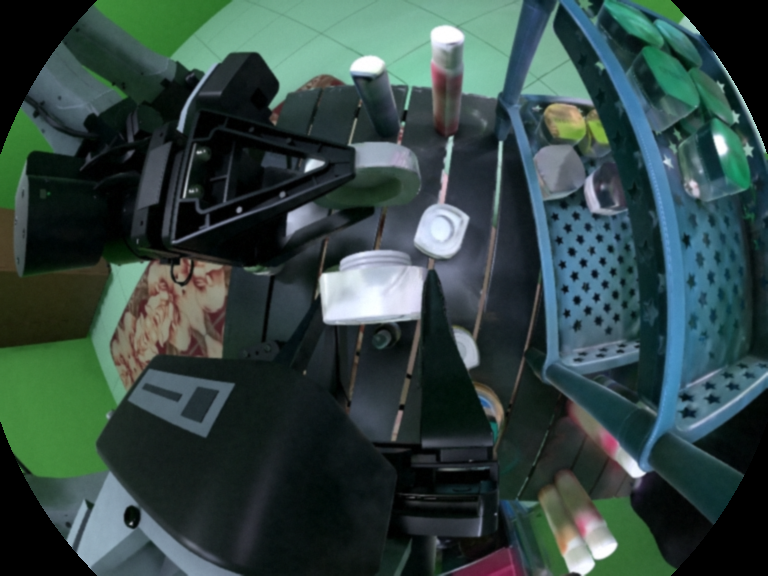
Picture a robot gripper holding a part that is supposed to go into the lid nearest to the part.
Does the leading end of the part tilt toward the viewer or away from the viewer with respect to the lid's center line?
Away
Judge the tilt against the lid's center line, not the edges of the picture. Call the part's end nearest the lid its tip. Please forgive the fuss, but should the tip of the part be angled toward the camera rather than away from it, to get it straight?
Yes
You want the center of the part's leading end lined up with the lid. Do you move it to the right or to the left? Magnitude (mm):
2.6 mm left
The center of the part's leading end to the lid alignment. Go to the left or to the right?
Left
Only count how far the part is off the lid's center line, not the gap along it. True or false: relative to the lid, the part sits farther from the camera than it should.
True
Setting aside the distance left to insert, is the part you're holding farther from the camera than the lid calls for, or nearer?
Farther
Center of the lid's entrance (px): (364, 191)
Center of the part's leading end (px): (375, 261)
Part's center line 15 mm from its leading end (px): (377, 290)
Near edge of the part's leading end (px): (374, 250)
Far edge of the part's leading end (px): (375, 270)
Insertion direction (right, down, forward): [-0.09, -0.99, 0.06]
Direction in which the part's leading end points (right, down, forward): [-0.08, -0.98, 0.18]
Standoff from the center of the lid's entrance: 32.6 mm
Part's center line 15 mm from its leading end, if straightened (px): (377, 290)
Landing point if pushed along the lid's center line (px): (370, 201)
